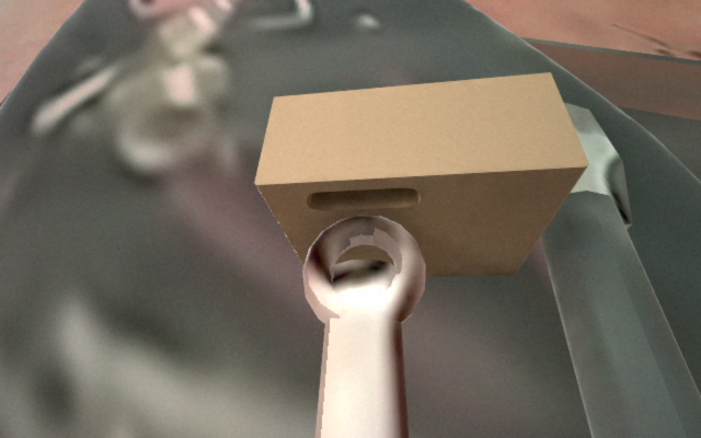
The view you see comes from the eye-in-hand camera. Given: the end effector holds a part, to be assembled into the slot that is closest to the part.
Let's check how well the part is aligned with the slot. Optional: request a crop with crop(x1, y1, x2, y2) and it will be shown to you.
crop(260, 138, 560, 438)
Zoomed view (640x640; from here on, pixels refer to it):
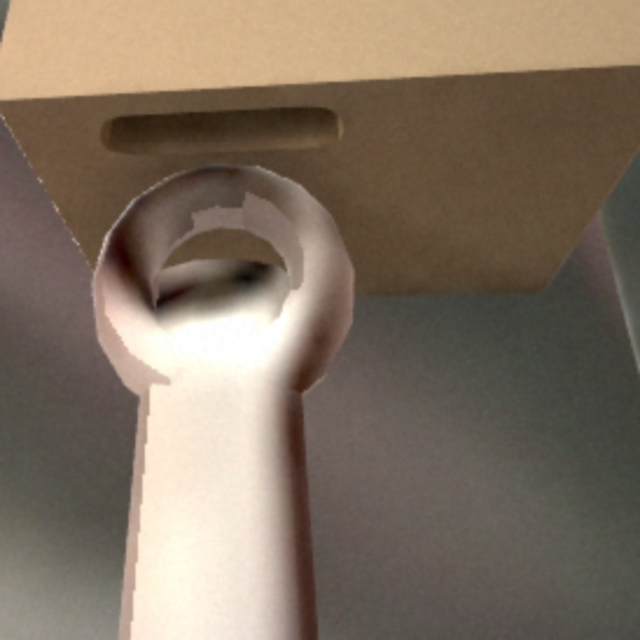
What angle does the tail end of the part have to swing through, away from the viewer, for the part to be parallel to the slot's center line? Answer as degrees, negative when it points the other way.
10
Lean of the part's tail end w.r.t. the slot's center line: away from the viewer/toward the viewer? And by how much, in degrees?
10° toward
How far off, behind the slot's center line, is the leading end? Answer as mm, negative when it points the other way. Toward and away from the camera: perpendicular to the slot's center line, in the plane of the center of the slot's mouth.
3.5
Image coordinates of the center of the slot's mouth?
x=219, y=132
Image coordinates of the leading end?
x=220, y=168
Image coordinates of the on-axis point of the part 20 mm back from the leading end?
x=217, y=322
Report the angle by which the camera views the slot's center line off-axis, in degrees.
55
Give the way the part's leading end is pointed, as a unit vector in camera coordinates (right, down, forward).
[0.04, -0.74, 0.67]
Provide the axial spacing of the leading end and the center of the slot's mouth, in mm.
2.6
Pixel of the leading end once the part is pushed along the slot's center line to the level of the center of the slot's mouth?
x=220, y=149
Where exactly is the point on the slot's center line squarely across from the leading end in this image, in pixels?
x=218, y=151
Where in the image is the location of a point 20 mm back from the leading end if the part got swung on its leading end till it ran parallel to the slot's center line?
x=216, y=338
